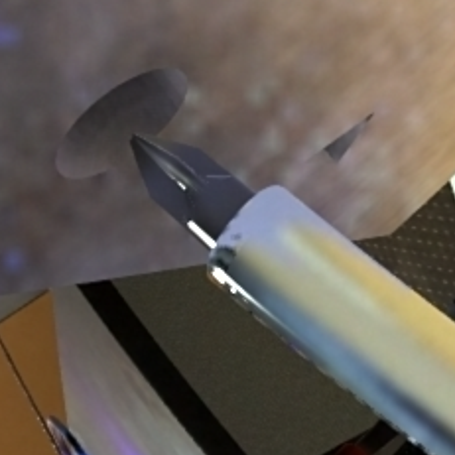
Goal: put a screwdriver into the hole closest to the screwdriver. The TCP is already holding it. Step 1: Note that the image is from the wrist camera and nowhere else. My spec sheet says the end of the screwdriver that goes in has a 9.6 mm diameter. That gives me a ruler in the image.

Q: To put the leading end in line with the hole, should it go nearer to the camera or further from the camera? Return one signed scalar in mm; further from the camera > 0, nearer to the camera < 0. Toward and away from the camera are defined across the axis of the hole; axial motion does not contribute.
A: 0.3

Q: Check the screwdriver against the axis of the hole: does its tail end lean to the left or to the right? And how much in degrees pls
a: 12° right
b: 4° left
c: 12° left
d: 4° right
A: a

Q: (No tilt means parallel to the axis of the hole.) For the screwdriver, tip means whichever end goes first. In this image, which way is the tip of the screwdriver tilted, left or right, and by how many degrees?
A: Left, 12 degrees

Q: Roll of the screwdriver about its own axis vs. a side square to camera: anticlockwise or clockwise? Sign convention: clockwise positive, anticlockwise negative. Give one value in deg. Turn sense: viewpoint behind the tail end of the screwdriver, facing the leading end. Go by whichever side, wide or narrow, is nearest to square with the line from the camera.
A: -30
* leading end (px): (134, 136)
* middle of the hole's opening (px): (122, 124)
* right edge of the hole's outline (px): (186, 76)
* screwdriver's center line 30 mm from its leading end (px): (410, 364)
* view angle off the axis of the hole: 66°
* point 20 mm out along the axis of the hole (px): (261, 311)
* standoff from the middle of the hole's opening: 1.6 mm
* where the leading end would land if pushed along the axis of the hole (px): (124, 122)
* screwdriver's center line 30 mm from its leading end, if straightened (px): (355, 423)
